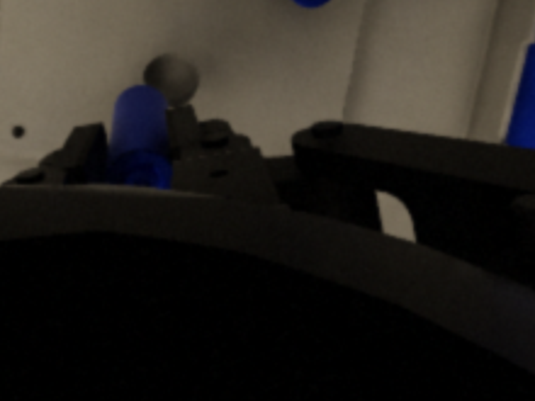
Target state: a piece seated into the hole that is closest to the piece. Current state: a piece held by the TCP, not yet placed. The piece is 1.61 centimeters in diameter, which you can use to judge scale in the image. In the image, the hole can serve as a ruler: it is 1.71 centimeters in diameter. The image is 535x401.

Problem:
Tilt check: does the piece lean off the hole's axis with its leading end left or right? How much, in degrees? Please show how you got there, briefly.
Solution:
Leading end at (141, 111)
30 mm back along its center line: (141, 150)
If it were straight, that would be at (140, 152)
The difference has a component of 0.7 px right
At about 4.1 px/mm, that's 0.7 / 4.1 = 0.2 mm
Its back end leans asin(0.2 / 30) = 0° that way
Answer: 0°

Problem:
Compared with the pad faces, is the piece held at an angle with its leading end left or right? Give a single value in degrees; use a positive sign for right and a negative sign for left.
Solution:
0

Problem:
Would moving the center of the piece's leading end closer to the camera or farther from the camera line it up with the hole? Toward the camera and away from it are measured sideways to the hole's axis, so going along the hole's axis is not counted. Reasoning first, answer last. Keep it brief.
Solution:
Leading end at (141, 111), hole at (170, 80)
Gap along the axis ≈ 12.3 mm
Pushed straight in, it lands at (141, 97)
Its miss has a component of 15.2 px farther from the camera
Scale that way ≈ 3.11 px/mm
Offset = 15.2 / 3.11 = 4.9 mm
Answer: closer

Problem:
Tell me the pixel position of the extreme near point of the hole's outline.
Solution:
(169, 53)

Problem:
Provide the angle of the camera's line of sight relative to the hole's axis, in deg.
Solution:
17

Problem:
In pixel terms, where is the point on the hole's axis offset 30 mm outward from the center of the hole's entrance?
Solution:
(175, 113)
